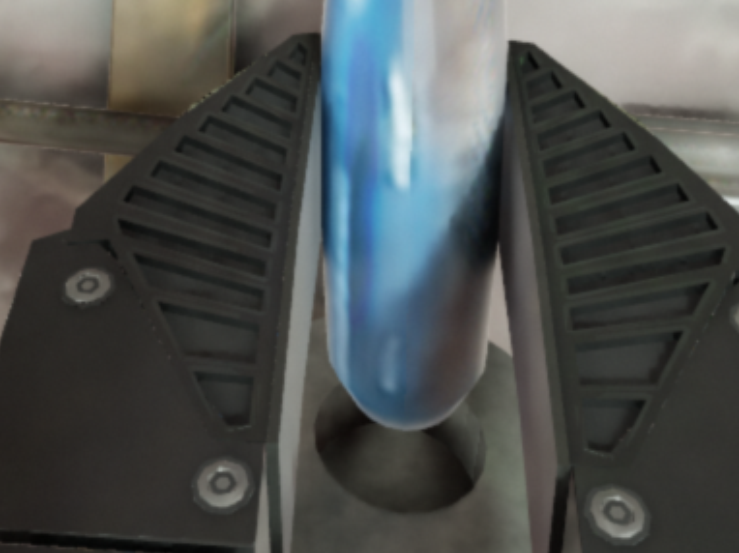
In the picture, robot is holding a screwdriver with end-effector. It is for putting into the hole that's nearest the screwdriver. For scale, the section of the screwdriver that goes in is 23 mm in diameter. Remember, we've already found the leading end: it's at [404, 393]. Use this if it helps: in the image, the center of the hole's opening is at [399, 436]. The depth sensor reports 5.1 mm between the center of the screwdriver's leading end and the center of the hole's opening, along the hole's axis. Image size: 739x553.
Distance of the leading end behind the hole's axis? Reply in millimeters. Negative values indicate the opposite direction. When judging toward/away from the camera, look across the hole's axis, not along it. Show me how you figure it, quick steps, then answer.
Leading end at [404, 393], hole at [399, 436]
Gap along the axis ≈ 5.1 mm
Pushed straight in, it lands at [401, 419]
Its miss has a component of 17.4 px away from the viewer
Scale that way ≈ 5.47 px/mm
Offset = 17.4 / 5.47 = 3.2 mm
Answer: 3.2
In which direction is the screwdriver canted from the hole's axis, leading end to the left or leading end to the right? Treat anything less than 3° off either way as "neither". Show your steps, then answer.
Leading end at [404, 393]
50 mm back along its center line: [415, 106]
If it were straight, that would be at [441, 109]
The difference has a component of 25.8 px to the left
At about 7.62 px/mm, that's 25.8 / 7.62 = 3.4 mm
Its tail end leans asin(3.4 / 50) = 4° that way, so its leading end points to the right
Answer: Right
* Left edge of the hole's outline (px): [314, 419]
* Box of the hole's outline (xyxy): [313, 369, 486, 513]
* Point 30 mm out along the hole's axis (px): [420, 275]
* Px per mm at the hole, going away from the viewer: 5.6
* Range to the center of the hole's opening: 19.4 cm
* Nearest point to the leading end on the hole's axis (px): [403, 410]
